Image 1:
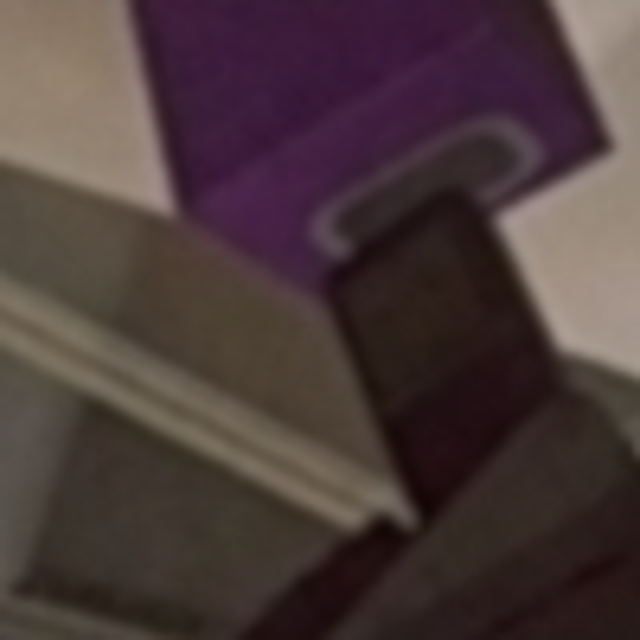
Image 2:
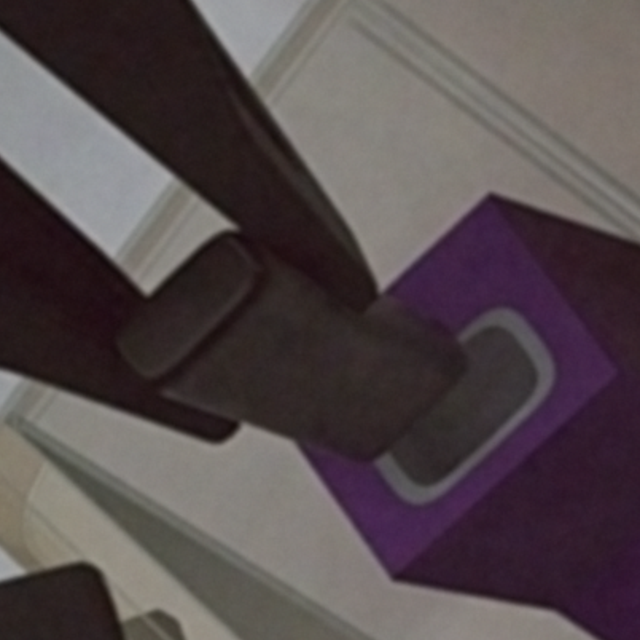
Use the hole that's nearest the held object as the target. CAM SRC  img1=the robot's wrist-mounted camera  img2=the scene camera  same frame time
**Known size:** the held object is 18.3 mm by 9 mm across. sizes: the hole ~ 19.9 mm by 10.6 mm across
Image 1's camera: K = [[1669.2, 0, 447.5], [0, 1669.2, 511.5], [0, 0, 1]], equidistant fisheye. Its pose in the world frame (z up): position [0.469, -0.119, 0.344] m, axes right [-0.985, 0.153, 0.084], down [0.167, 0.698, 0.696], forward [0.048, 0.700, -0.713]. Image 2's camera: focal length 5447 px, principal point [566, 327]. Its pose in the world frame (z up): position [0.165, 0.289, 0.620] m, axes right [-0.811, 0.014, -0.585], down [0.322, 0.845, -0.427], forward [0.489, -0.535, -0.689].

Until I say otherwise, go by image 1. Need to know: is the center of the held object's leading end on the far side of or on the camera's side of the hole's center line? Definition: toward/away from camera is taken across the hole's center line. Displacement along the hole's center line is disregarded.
camera's side

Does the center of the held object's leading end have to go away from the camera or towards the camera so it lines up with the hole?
away

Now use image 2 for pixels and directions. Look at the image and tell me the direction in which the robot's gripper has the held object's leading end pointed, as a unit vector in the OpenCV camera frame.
[0.34, 0.16, 0.93]

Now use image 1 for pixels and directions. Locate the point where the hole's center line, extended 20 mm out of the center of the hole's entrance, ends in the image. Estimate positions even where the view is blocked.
[482, 361]

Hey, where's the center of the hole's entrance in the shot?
[426, 193]

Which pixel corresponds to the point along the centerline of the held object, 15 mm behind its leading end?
[455, 365]

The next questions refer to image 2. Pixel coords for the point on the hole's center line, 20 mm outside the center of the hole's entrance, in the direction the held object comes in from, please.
[378, 385]

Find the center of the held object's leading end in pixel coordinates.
[402, 393]

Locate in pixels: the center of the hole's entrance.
[460, 406]

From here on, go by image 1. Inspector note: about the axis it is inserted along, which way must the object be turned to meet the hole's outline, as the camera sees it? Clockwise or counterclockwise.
clockwise

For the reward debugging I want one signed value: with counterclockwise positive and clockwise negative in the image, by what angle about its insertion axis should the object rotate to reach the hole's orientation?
-2.3°

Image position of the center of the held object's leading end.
[400, 240]

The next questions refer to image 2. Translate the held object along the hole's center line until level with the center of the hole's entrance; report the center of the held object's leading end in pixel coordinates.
[425, 399]

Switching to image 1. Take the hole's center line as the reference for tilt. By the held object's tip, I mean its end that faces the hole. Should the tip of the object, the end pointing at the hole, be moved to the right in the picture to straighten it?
Yes

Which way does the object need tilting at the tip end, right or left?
Right

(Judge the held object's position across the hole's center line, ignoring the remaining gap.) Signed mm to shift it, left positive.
-3.8 mm

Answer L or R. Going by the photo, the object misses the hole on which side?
L

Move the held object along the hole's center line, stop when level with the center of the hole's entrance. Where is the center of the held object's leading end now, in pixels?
[384, 193]

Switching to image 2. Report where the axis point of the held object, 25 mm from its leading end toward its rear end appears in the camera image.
[315, 358]

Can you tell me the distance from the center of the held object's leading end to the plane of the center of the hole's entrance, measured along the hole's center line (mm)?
5.8

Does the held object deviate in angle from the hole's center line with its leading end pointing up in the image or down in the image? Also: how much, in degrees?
3.1 deg down

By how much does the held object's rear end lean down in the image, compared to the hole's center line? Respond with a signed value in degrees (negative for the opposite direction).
-3.1
